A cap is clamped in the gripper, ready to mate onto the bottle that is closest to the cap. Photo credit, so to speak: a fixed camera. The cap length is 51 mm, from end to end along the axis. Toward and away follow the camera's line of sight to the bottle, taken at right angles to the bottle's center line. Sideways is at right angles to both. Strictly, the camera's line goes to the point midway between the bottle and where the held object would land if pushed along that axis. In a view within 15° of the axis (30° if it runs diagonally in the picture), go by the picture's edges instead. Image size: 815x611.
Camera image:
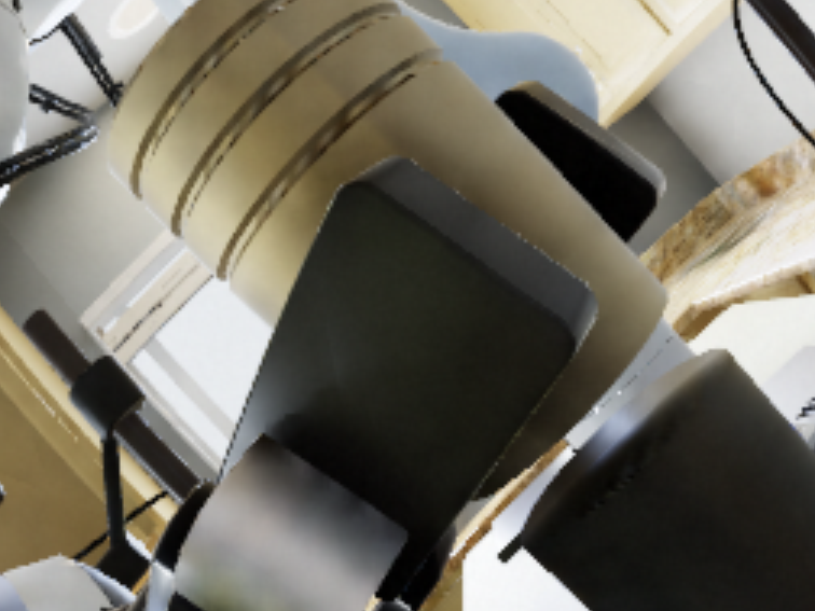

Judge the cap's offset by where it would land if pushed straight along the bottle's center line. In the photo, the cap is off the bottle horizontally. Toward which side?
The left side

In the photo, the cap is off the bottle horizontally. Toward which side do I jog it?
The right side

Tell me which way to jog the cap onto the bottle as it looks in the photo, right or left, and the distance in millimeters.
Right, 0.6 millimeters

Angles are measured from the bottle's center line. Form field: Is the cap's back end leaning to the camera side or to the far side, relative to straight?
The back end leans 4.5° to the camera side.

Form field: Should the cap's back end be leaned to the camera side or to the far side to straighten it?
The back end should be leaned 4.5° to the far side.

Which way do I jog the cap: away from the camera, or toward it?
toward

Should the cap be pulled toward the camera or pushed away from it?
pulled

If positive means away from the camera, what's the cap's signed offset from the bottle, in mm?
+3.7 mm

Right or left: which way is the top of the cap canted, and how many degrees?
Left, 2.7 degrees

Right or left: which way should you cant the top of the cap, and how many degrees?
Right, 2.7 degrees

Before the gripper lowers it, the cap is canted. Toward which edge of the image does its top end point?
Left
